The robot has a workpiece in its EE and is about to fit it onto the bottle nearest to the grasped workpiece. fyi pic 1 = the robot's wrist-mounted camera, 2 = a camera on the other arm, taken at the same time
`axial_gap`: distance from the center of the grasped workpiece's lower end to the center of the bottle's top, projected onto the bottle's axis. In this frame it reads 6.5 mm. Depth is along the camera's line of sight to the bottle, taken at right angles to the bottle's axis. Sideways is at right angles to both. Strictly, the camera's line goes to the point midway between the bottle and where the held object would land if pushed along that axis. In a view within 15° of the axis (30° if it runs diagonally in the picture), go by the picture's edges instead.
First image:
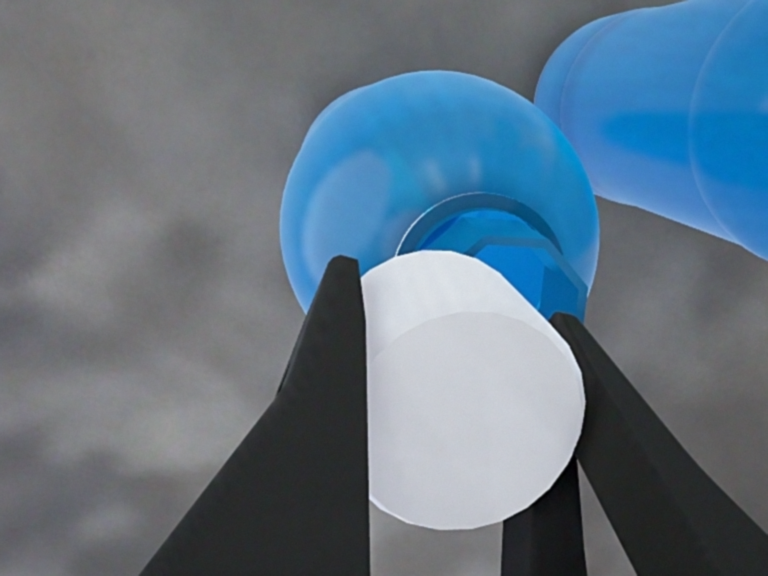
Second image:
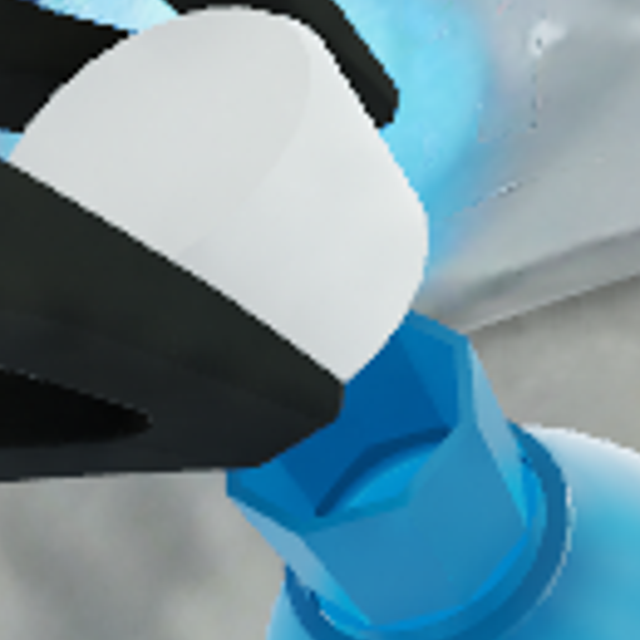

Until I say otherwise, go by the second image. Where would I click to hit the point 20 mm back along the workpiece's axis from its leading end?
(166, 167)
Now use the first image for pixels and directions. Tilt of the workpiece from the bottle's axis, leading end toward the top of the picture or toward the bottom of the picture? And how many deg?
Up, 4°
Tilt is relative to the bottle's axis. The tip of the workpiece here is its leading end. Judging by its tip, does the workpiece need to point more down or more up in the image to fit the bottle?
down
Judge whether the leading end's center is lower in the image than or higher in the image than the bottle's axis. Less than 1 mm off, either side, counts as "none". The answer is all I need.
Lower
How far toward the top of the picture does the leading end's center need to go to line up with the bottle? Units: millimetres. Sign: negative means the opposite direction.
4.0
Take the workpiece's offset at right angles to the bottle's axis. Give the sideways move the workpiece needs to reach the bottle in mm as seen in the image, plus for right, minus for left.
+13.0 mm
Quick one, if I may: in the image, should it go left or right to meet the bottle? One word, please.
right
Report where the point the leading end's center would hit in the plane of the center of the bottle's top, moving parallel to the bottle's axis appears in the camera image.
(423, 340)
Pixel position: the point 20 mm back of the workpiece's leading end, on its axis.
(459, 410)
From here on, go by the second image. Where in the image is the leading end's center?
(268, 285)
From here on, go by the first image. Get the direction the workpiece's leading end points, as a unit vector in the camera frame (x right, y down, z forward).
[-0.14, -0.28, 0.95]
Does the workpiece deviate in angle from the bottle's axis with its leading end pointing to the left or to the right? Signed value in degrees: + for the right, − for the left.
-4
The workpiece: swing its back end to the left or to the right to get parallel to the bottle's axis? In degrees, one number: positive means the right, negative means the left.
-4
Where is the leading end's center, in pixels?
(428, 352)
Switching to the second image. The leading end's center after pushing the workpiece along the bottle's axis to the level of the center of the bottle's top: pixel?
(292, 324)
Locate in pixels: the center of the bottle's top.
(346, 412)
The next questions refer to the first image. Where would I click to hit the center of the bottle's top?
(508, 313)
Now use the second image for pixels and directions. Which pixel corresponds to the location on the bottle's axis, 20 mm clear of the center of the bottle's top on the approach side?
(265, 286)
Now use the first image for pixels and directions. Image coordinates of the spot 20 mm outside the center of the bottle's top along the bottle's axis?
(541, 351)
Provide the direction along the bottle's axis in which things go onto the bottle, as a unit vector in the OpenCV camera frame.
[-0.07, -0.21, 0.97]
